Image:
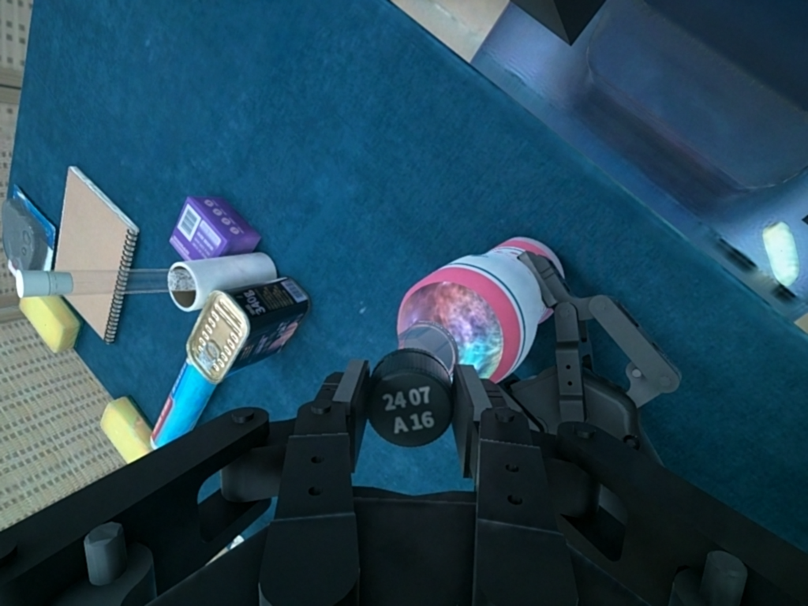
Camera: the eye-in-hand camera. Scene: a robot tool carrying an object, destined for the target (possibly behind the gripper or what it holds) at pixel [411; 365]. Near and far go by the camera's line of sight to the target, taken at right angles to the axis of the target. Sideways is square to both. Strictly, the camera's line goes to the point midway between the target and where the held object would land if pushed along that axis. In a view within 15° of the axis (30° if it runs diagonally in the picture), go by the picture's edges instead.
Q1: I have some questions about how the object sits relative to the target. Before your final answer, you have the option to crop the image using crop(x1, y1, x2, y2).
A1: crop(330, 320, 480, 470)
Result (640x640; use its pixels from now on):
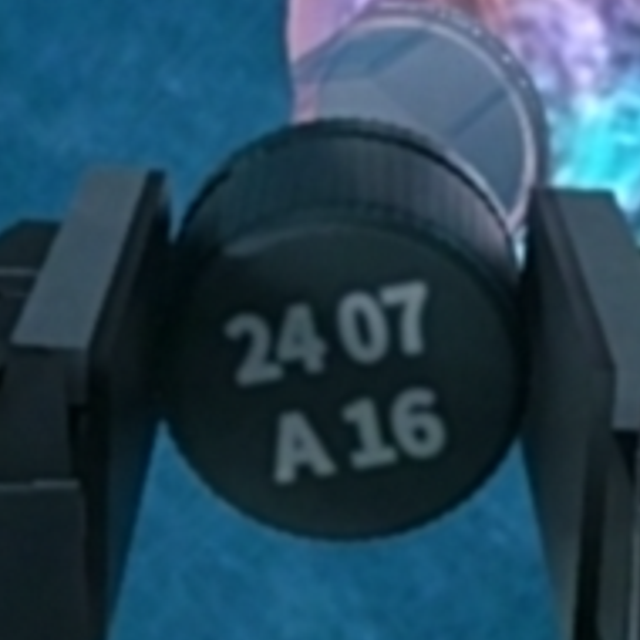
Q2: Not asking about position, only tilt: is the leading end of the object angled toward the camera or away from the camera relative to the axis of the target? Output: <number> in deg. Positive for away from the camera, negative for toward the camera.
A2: 19
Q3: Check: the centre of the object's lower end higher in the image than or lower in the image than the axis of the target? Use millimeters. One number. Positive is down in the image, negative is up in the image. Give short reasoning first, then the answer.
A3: Leading end at x=343, y=280, target at x=348, y=192
Gap along the axis ≈ 7.3 mm
Pushed straight on, it lands at x=379, y=248
Its miss has a component of 63.1 px down in the image
Scale that way ≈ 10.95 px/mm
Offset = 63.1 / 10.95 = 5.8 mm
Answer: 5.8
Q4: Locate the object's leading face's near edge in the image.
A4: x=462, y=157
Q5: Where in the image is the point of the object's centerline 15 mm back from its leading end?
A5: x=342, y=362
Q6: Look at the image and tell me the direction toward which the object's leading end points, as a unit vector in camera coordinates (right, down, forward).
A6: [0.02, -0.25, 0.97]
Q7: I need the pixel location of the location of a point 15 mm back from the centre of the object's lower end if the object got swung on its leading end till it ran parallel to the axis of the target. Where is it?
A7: x=262, y=352
